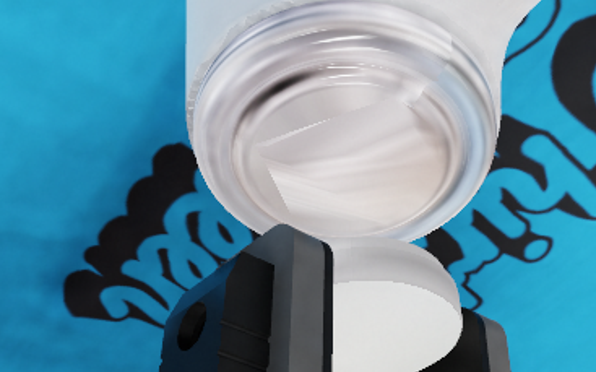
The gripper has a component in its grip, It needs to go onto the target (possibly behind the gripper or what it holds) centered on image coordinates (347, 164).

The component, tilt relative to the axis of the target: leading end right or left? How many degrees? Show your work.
Leading end at [358, 290]
10 mm back along its center line: [362, 347]
If it were straight, that would be at [361, 342]
The difference has a component of 1.2 px right
At about 6.88 px/mm, that's 1.2 / 6.88 = 0.2 mm
Its rear end leans asin(0.2 / 10) = 1° that way, so its leading end points left
Answer: 1 deg left
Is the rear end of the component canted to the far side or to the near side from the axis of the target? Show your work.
Leading end at [358, 290]
10 mm back along its center line: [362, 347]
If it were straight, that would be at [361, 342]
The difference has a component of 4.8 px to the far side
At about 4.14 px/mm, that's 4.8 / 4.14 = 1.2 mm
Its rear end leans asin(1.2 / 10) = 7° that way, so its leading end points to the near side
Answer: Far side
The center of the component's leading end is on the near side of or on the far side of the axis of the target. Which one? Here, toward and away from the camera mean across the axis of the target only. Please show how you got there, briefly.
Leading end at [358, 290], target at [347, 164]
Gap along the axis ≈ 32.4 mm
Pushed straight on, it lands at [351, 151]
Its miss has a component of 12.6 px to the near side
Scale that way ≈ 4.23 px/mm
Offset = 12.6 / 4.23 = 3.0 mm
Answer: Near side
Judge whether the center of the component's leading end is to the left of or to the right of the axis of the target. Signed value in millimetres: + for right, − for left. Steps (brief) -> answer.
Leading end at [358, 290], target at [347, 164]
Gap along the axis ≈ 32.4 mm
Pushed straight on, it lands at [351, 151]
Its miss has a component of 4.6 px right
Scale that way ≈ 5.58 px/mm
Offset = 4.6 / 5.58 = 0.8 mm
Answer: 0.8
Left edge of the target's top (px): [236, 169]
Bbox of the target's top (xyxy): [237, 73, 456, 239]
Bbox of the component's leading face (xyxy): [268, 235, 447, 336]
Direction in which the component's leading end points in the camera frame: [-0.08, -0.80, 0.59]
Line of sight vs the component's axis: 56 deg
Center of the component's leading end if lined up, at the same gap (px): [353, 302]
